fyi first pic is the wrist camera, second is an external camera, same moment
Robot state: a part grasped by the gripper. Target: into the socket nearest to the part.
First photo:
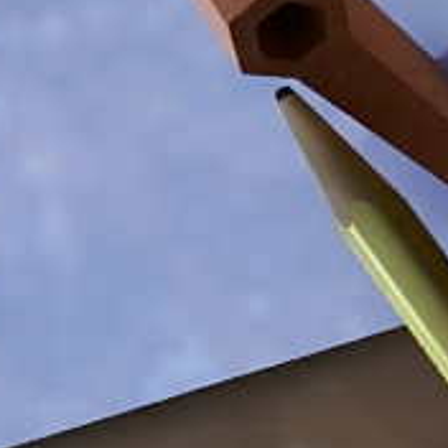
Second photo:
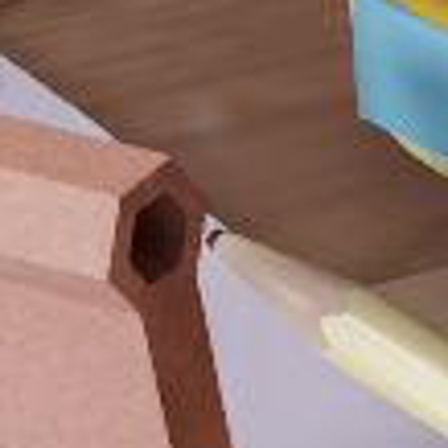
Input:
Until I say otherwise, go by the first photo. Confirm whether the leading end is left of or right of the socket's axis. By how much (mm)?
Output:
Left, 4.4 mm
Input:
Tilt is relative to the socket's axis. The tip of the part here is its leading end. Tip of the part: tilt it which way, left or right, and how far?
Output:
2° to the right
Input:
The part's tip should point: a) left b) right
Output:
b
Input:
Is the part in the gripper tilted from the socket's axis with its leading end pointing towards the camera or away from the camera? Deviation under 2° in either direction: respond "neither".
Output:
Towards
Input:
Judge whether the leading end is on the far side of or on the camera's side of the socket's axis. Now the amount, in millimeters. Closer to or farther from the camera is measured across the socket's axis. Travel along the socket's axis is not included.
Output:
Camera's side, 3.5 mm
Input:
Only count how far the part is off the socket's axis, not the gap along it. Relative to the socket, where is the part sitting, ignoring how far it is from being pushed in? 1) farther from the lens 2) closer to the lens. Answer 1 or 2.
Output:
2
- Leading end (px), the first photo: (280, 88)
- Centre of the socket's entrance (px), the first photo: (292, 32)
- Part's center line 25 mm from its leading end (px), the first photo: (418, 278)
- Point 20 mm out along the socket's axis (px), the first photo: (374, 152)
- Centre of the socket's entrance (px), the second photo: (158, 238)
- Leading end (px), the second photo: (208, 234)
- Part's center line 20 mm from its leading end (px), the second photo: (381, 344)
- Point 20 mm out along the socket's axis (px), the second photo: (332, 283)
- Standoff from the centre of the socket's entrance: 9.5 mm
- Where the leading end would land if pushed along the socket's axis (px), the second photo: (126, 213)
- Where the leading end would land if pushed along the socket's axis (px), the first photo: (242, 30)
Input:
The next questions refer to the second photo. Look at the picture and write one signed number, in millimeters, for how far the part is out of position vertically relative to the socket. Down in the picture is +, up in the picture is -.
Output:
-1.5 mm
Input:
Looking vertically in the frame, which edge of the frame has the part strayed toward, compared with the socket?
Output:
The top edge
